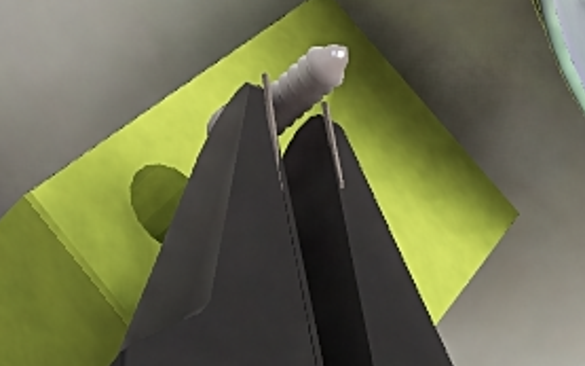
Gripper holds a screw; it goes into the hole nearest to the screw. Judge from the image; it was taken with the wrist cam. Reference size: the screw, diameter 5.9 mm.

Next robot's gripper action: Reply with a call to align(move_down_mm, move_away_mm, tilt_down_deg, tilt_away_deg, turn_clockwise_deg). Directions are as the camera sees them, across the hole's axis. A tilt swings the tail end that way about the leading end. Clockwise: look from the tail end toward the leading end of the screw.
align(0.1, 5.6, -1, 4, 0)
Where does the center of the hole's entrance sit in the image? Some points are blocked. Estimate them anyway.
[171, 207]
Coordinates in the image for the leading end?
[231, 149]
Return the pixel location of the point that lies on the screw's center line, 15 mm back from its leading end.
[344, 49]
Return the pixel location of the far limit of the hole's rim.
[195, 184]
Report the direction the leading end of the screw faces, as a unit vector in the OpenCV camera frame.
[-0.59, 0.61, 0.53]
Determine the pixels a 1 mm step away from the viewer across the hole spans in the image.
8.0
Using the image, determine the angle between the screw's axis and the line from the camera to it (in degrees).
47 deg
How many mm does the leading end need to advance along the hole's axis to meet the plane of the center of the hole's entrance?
13.6 mm
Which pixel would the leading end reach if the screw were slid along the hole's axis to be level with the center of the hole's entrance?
[136, 237]
